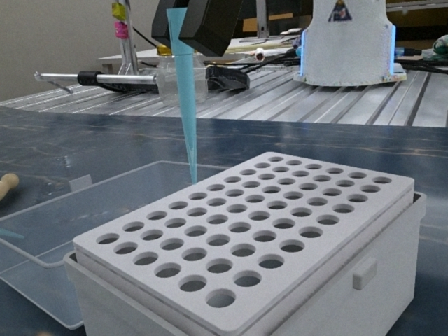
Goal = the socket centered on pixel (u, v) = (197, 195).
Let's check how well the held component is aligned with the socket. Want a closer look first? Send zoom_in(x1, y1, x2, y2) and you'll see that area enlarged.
zoom_in(140, 100, 240, 200)
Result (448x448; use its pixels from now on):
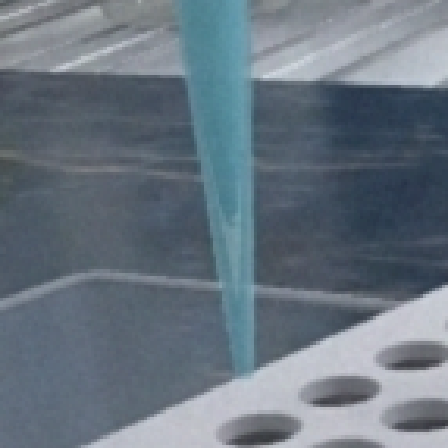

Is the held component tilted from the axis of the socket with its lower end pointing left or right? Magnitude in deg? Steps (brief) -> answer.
Lower end at [244, 376]
30 mm back along its center line: [216, 61]
If it were straight, that would be at [209, 62]
The difference has a component of 7.2 px right
At about 11.33 px/mm, that's 7.2 / 11.33 = 0.6 mm
Its back end leans asin(0.6 / 30) = 1° that way, so its lower end points left
Final answer: left, 1°

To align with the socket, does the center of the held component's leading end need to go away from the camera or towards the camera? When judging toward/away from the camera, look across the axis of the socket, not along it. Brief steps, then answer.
Lower end at [244, 376], socket at [258, 428]
Gap along the axis ≈ 2.2 mm
Pushed straight in, it lands at [247, 397]
Its miss has a component of 31.7 px away from the camera
Scale that way ≈ 4.15 px/mm
Offset = 31.7 / 4.15 = 7.6 mm
Final answer: towards

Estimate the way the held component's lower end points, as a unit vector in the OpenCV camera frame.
[0.06, 0.94, 0.33]

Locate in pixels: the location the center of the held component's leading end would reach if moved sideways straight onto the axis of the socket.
[256, 406]
